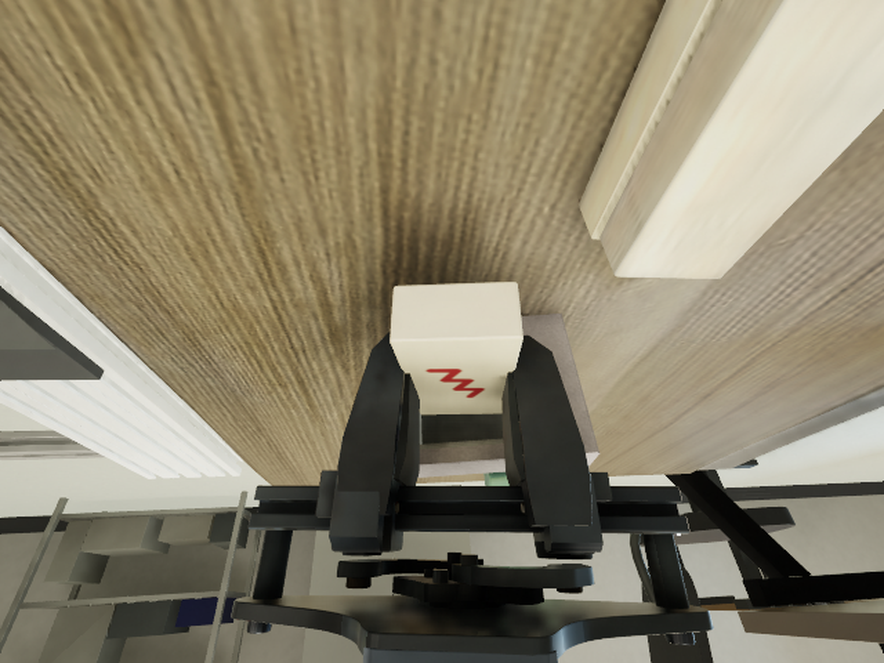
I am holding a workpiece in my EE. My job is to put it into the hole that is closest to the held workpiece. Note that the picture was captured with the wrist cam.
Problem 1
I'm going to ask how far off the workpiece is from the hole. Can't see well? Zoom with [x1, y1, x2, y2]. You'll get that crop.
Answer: [340, 240, 660, 560]
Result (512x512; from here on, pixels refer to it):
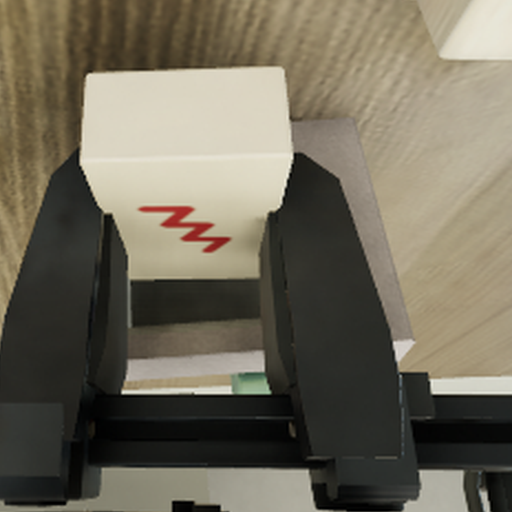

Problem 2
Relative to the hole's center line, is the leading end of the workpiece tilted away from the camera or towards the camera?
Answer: away

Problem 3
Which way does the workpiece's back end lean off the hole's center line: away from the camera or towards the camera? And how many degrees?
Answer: towards, 7 degrees
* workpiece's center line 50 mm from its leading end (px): (188, 145)

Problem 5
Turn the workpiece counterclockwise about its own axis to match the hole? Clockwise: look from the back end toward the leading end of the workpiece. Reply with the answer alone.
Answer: yes

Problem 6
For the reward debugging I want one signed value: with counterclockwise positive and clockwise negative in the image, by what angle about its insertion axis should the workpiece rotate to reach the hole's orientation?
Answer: 3°
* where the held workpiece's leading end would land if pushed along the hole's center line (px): (195, 253)
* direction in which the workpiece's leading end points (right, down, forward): [0.06, 0.45, 0.89]

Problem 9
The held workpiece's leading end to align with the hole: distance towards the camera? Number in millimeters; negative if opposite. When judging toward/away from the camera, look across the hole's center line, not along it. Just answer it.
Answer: 7.7

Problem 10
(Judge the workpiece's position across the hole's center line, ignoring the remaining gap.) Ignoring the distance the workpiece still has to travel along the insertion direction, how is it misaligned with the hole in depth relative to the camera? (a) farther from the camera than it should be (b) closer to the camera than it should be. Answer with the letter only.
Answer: a

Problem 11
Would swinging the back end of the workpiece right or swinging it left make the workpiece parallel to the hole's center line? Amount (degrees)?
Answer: 0 degrees

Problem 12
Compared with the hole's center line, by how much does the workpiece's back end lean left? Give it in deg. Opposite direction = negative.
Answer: 0
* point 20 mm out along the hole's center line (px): (192, 246)
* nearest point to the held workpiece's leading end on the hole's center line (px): (195, 279)
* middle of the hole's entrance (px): (195, 285)
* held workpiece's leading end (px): (194, 246)
